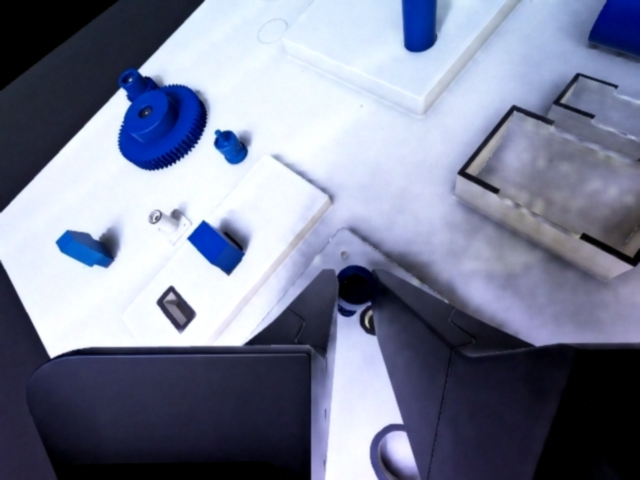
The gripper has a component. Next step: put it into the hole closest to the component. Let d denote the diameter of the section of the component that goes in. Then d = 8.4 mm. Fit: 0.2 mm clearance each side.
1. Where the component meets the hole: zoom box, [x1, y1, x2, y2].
[280, 250, 400, 370]
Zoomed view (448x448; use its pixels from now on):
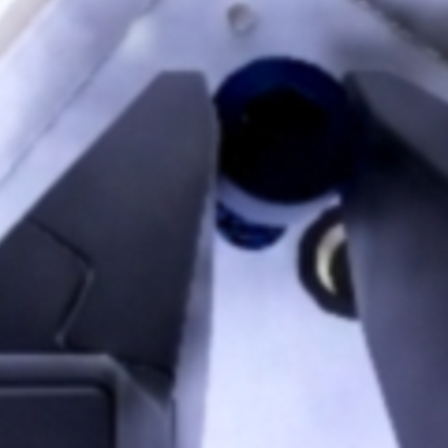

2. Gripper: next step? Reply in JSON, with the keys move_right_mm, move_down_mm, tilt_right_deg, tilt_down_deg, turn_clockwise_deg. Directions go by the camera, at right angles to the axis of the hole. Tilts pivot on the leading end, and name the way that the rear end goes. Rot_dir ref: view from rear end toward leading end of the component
{"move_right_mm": 8.5, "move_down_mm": 3.3, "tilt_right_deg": -17, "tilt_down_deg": 3, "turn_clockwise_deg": 0}
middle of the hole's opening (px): [355, 259]
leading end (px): [249, 211]
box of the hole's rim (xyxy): [315, 219, 395, 300]
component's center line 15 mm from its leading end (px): [263, 174]
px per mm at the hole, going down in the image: 9.2
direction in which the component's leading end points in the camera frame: [-0.01, 0.40, 0.91]
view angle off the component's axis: 13.6 degrees

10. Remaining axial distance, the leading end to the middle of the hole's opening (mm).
Hard to tell when looking along the axis: roughly 2 to 18 mm. A look from the side would settle it.
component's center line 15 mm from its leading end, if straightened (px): [215, 185]
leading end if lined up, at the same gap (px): [334, 240]
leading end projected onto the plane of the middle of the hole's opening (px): [277, 232]
